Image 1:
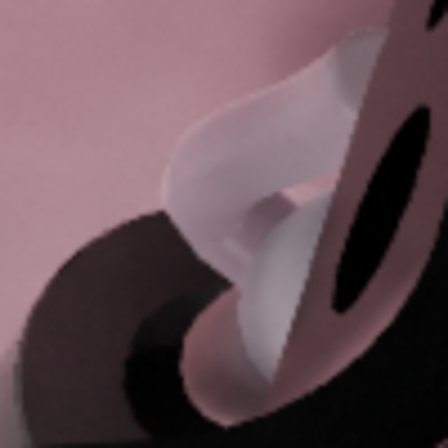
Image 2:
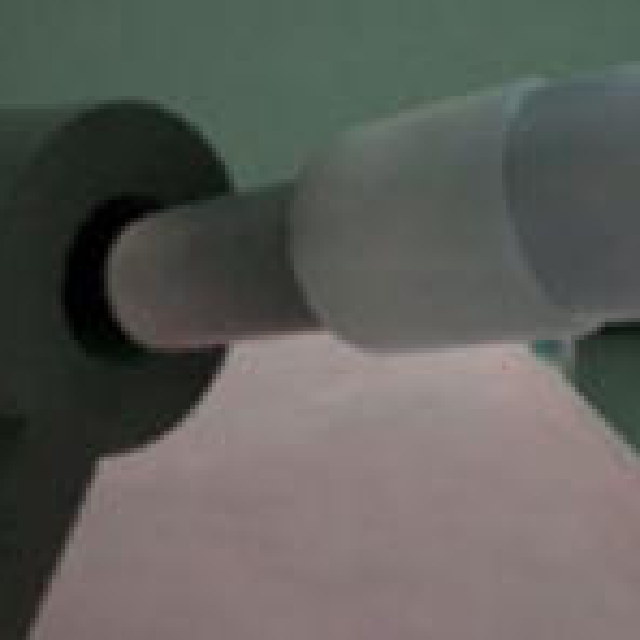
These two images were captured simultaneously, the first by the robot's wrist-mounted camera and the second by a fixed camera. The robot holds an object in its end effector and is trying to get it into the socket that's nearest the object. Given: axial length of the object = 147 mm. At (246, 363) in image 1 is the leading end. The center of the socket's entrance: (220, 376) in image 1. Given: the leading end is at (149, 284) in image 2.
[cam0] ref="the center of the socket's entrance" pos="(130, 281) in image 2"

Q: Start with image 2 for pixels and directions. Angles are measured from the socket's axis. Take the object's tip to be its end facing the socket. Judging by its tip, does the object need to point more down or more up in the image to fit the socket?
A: up

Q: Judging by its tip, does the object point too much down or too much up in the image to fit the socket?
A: down

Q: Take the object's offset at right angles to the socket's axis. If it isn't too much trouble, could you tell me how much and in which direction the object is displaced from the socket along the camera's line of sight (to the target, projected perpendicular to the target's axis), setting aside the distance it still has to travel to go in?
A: 1.0 mm toward the camera

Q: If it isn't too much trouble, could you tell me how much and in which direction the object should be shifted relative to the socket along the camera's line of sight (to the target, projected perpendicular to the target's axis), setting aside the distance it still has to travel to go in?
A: 1.0 mm away from the camera

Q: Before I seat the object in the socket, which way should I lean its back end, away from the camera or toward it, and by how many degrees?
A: Away from the camera, by 4 degrees.

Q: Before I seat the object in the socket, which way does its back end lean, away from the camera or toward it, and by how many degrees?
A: Toward the camera, by 4 degrees.

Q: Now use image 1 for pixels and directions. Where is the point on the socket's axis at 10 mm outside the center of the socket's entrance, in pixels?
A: (263, 320)

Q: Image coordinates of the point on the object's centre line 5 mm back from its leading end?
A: (265, 350)

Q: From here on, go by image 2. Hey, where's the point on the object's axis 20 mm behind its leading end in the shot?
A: (347, 251)

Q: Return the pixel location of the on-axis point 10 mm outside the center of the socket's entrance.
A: (219, 295)

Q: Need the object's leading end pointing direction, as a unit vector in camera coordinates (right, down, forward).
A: [-0.74, 0.08, 0.67]

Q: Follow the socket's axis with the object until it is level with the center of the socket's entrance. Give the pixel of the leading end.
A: (121, 280)

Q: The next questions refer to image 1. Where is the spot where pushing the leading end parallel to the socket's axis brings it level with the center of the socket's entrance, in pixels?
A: (232, 381)
